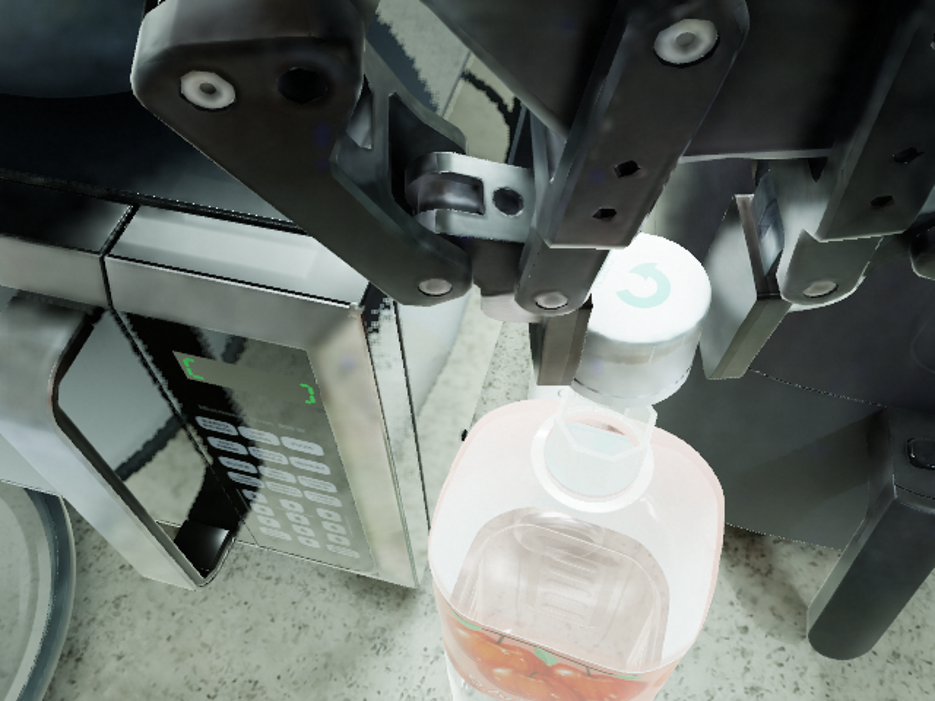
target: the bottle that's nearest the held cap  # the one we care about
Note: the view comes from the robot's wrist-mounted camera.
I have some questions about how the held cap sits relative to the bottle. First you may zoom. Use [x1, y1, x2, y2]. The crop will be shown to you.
[440, 220, 710, 490]
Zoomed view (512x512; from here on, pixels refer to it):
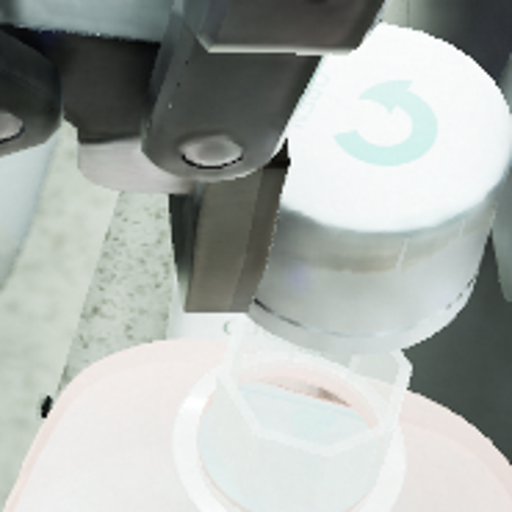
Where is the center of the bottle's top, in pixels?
[315, 371]
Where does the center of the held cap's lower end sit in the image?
[342, 246]
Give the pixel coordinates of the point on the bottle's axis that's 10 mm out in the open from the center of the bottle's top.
[325, 329]
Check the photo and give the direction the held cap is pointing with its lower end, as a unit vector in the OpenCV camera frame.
[0.04, 0.58, 0.82]
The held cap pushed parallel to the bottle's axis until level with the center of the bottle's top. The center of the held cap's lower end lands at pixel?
[314, 360]
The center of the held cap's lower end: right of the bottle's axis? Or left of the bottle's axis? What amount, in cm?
Left, 0.04 cm
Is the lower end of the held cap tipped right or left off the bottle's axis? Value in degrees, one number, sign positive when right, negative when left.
1
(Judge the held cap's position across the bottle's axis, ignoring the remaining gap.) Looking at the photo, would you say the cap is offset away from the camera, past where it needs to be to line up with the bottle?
Yes
